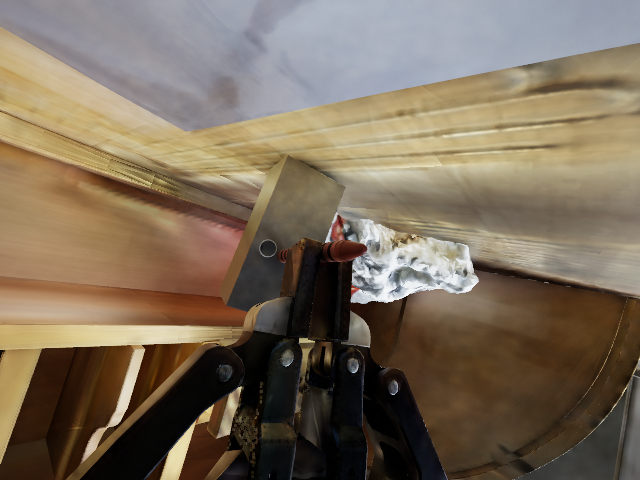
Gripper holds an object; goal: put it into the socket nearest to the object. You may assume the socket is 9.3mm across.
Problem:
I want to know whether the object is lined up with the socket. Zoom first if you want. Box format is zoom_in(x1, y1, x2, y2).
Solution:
zoom_in(240, 230, 340, 330)
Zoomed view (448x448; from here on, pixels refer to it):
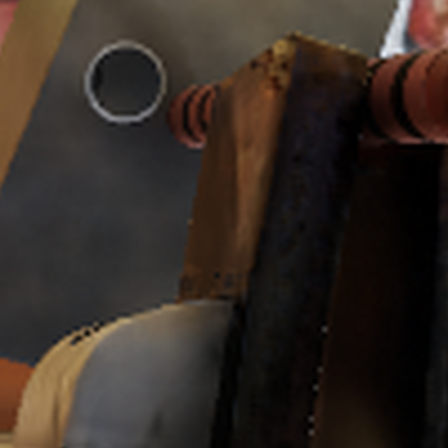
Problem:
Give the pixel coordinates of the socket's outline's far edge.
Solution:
(160, 89)
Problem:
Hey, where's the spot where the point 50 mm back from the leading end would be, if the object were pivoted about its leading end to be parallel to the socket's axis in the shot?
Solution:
(347, 152)
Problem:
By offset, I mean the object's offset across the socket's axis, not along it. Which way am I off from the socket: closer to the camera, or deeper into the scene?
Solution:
Deeper into the scene.
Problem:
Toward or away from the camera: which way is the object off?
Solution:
Away from the camera
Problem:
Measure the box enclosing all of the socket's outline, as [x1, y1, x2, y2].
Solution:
[90, 46, 160, 118]
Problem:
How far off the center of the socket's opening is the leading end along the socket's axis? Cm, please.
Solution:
Can't tell exactly from nearly end-on: probably 0 to 0.8 cm. A look from the side would settle it.
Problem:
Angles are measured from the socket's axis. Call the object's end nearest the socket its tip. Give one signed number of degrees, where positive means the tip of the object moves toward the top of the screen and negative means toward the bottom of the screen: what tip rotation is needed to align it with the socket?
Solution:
5
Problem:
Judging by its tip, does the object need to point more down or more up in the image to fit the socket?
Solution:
up
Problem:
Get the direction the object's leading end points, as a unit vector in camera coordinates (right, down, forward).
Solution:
[-0.42, 0.08, 0.90]
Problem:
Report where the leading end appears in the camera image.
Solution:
(193, 117)
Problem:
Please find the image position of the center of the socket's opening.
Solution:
(126, 82)
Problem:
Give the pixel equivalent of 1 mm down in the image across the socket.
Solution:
7.7
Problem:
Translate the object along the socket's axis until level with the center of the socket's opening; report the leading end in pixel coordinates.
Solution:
(190, 116)
